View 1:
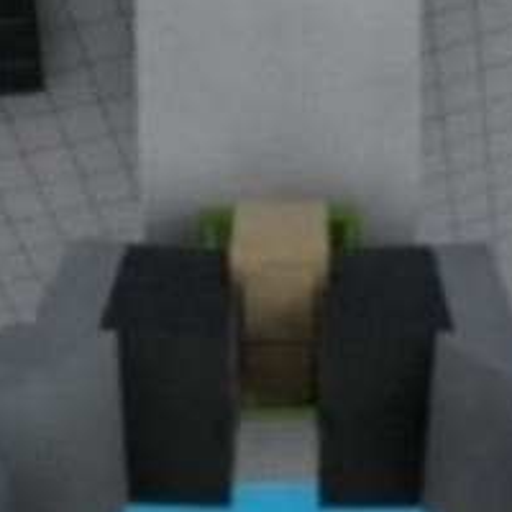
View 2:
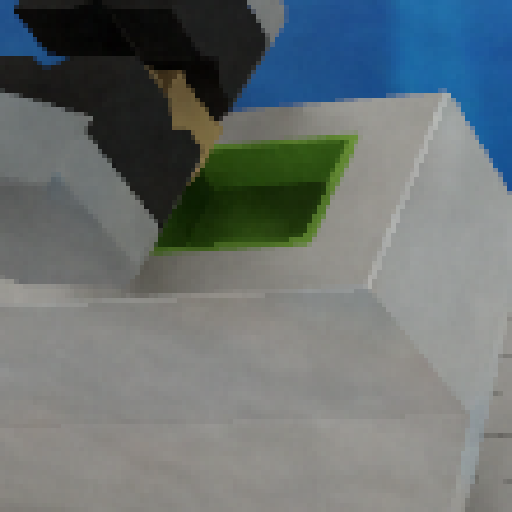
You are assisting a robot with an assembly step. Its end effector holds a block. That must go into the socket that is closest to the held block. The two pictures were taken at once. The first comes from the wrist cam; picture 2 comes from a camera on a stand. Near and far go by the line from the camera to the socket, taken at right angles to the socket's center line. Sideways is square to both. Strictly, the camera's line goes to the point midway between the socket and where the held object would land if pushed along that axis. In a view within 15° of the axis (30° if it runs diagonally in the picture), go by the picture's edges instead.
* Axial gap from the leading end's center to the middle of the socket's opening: 7.4 mm
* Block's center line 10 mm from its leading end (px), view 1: [278, 333]
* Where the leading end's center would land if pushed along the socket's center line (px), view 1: [280, 249]
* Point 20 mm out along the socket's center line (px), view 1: [279, 418]

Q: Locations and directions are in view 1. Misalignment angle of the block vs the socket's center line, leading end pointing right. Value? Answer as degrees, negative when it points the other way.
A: 0.9
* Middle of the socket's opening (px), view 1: [280, 319]
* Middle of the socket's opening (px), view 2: [240, 193]
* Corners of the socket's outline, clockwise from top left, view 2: [184, 152], [348, 139], [302, 238], [127, 249]

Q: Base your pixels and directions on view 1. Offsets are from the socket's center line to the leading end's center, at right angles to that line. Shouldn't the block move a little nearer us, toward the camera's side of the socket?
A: No

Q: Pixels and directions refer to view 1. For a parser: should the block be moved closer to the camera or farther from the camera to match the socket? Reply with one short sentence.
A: It should be moved farther from the camera.
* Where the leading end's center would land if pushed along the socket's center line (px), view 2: [181, 197]
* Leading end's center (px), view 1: [280, 278]

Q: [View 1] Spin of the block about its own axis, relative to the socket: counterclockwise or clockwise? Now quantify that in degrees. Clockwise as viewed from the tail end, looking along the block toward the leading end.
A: 1.0° clockwise
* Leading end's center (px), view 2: [144, 155]
